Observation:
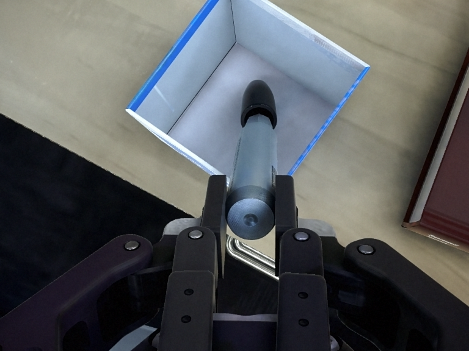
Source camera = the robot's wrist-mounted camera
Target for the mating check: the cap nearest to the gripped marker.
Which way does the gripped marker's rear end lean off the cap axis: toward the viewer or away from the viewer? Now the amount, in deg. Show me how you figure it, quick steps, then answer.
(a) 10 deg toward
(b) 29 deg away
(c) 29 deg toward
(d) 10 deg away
Leading end at x=258, y=127
50 mm back along its center line: x=255, y=156
If it were straight, that would be at x=260, y=171
The difference has a component of 14.4 px toward the viewer
At about 1.72 px/mm, that's 14.4 / 1.72 = 8.4 mm
Its rear end leans asin(8.4 / 50) = 10° that way, so its leading end points away from the viewer
Final answer: a
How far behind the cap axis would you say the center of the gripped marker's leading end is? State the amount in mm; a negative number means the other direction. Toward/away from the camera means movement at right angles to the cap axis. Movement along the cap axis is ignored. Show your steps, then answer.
Leading end at x=258, y=127, cap at x=258, y=120
Gap along the axis ≈ 8.5 mm
Pushed straight in, it lands at x=258, y=120
Its miss has a component of 0.2 px toward the viewer
Scale that way ≈ 1.5 px/mm
Offset = 0.2 / 1.5 = 0.1 mm
Final answer: -0.1
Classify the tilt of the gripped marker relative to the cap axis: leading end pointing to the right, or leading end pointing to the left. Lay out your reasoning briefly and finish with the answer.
Leading end at x=258, y=127
50 mm back along its center line: x=255, y=156
If it were straight, that would be at x=260, y=171
The difference has a component of 3.9 px to the left
At about 2.01 px/mm, that's 3.9 / 2.01 = 1.9 mm
Its rear end leans asin(1.9 / 50) = 2° that way, so its leading end points to the right
Final answer: right
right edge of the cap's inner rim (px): x=273, y=120
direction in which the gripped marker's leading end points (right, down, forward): [0.07, -0.39, 0.92]
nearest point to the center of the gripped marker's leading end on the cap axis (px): x=259, y=127
